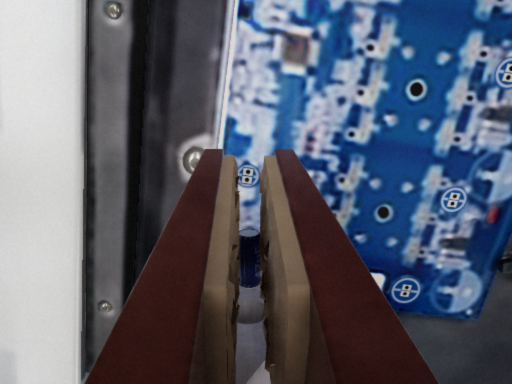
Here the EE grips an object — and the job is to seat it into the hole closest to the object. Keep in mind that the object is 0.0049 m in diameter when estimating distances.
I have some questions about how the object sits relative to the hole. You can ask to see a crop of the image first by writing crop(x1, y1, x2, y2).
crop(150, 160, 360, 370)
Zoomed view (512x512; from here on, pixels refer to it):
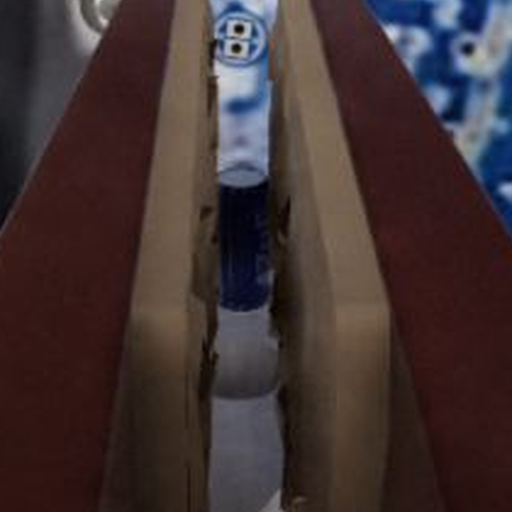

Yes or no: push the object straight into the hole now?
No. Shift the object 0.0043 m away from the camera. Then push it straight in.
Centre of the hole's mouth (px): [239, 368]
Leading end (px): [241, 300]
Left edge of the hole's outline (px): [189, 368]
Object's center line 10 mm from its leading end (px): [240, 188]
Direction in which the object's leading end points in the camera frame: [0.00, 0.96, 0.28]
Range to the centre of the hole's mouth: 8.6 cm
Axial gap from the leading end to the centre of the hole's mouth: 0.0096 m
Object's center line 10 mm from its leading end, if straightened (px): [242, 190]
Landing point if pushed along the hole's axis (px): [240, 399]
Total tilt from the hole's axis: 2°
